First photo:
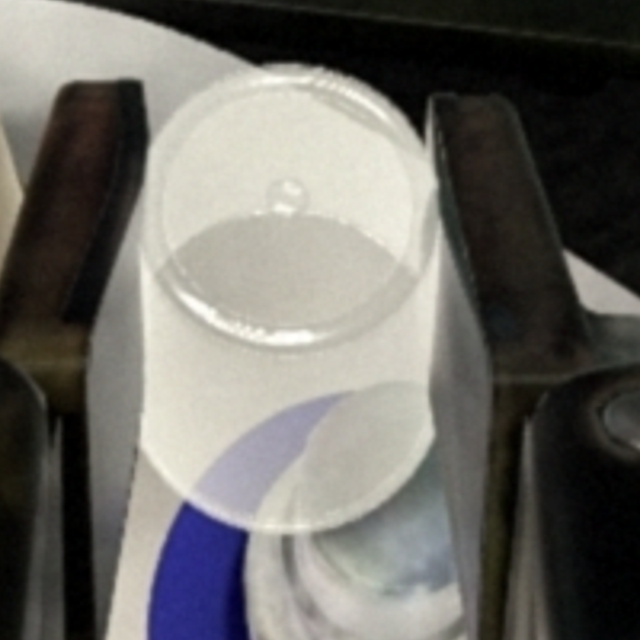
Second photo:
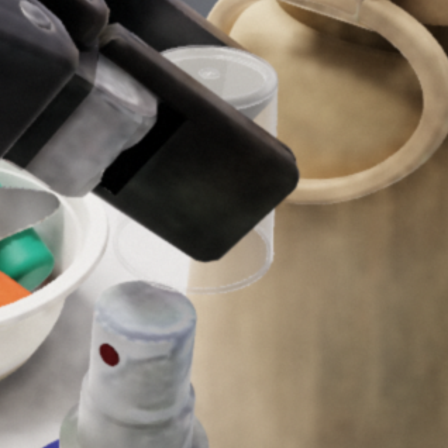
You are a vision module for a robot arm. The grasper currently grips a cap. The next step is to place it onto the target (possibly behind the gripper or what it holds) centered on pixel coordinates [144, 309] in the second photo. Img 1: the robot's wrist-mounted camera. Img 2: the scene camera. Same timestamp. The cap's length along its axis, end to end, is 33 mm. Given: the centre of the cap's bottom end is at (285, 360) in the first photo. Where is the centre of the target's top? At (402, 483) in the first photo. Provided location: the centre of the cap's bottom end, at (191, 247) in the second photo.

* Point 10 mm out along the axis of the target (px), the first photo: (410, 447)
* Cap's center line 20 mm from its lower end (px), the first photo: (286, 270)
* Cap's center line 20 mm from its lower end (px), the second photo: (202, 145)
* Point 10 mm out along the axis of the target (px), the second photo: (149, 261)
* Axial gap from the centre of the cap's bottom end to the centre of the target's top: 6 mm
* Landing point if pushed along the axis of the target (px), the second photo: (188, 276)
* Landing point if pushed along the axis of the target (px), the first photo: (285, 385)
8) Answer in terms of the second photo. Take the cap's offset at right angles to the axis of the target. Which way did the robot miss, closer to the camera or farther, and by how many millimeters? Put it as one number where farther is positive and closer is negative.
+11 mm
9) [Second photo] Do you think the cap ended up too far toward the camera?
No
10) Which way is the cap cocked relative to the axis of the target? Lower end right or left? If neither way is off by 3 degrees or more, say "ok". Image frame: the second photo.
ok
